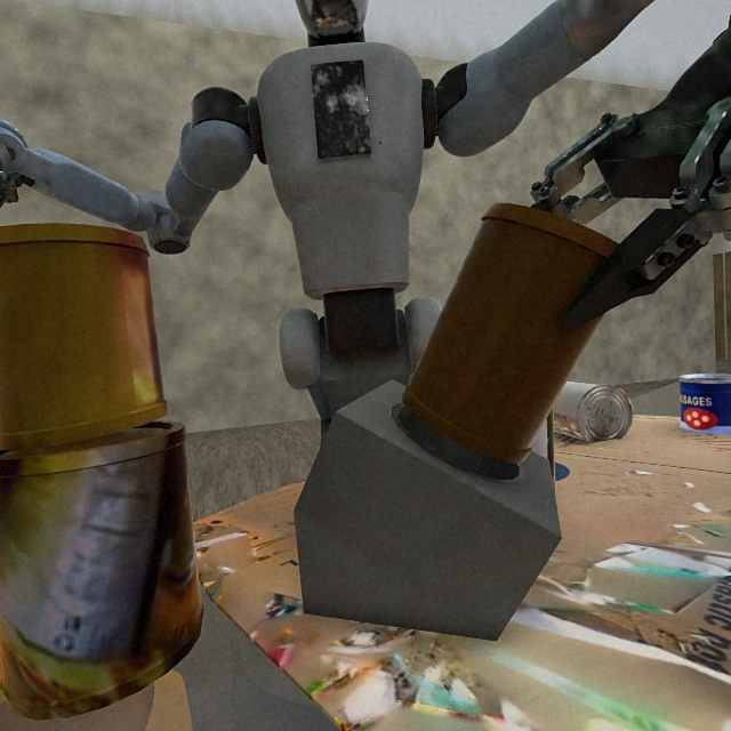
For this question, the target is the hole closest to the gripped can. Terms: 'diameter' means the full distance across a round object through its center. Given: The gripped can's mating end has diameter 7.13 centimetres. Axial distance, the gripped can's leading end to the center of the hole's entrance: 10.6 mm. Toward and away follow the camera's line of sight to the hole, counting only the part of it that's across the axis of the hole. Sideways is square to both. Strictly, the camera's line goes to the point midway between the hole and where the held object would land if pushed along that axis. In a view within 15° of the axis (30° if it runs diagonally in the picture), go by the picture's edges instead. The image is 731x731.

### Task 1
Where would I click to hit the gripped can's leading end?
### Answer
[461, 425]

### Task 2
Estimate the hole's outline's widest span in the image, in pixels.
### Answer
137 px

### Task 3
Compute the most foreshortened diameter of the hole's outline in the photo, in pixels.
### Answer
42 px

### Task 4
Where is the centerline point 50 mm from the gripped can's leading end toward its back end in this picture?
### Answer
[504, 340]

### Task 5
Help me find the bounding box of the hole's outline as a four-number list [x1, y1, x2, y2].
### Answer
[397, 405, 519, 479]

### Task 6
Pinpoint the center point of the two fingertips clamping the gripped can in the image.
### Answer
[507, 312]

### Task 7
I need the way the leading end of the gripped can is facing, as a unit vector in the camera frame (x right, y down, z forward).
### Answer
[-0.38, 0.89, 0.24]

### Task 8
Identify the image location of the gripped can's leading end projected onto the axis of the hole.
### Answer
[466, 422]

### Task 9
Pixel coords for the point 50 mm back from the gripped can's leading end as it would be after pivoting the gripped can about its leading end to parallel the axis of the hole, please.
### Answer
[505, 341]

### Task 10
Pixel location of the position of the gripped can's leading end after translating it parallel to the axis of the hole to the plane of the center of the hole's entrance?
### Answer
[452, 442]

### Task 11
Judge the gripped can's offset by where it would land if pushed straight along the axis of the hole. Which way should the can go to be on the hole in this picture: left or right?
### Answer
right

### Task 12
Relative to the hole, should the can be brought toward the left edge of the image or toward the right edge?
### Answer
It should be brought toward the right edge.

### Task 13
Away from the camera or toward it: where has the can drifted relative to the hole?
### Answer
Toward it

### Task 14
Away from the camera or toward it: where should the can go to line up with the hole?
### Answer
Away from it
